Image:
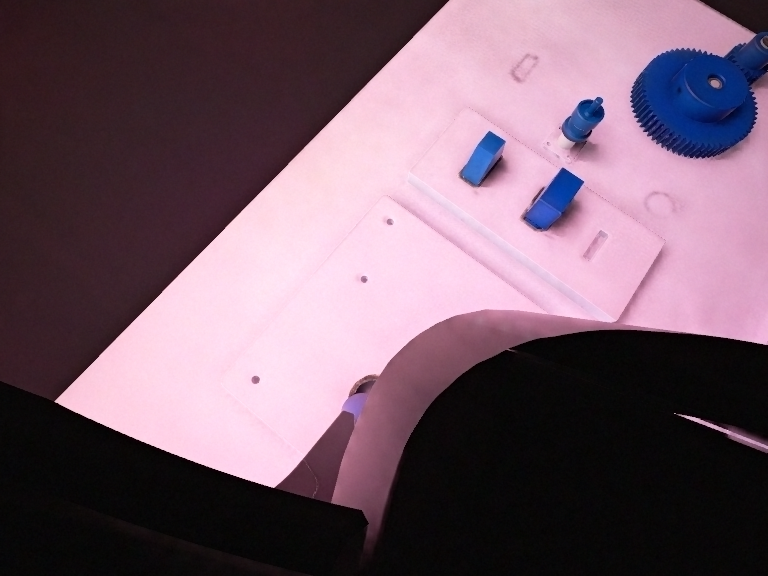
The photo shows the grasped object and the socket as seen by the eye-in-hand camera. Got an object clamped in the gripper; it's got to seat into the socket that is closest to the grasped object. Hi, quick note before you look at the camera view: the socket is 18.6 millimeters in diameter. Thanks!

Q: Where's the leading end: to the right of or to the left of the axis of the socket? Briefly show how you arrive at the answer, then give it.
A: Leading end at [361, 412], socket at [375, 402]
Gap along the axis ≈ 8.6 mm
Pushed straight in, it lands at [361, 412]
Its miss has a component of 13.9 px to the left
Scale that way ≈ 2.47 px/mm
Offset = 13.9 / 2.47 = 5.6 mm
Answer: left
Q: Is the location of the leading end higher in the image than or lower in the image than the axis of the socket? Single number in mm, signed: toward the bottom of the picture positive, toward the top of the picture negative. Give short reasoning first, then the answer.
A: Leading end at [361, 412], socket at [375, 402]
Gap along the axis ≈ 8.6 mm
Pushed straight in, it lands at [361, 412]
Its miss has a component of 9.7 px toward the bottom of the picture
Scale that way ≈ 2.57 px/mm
Offset = 9.7 / 2.57 = 3.8 mm
Answer: 3.8
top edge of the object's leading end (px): [362, 392]
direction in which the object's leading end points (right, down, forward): [-0.13, -0.02, 0.99]
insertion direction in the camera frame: [-0.06, 0.27, 0.96]
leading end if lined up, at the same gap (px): [376, 402]
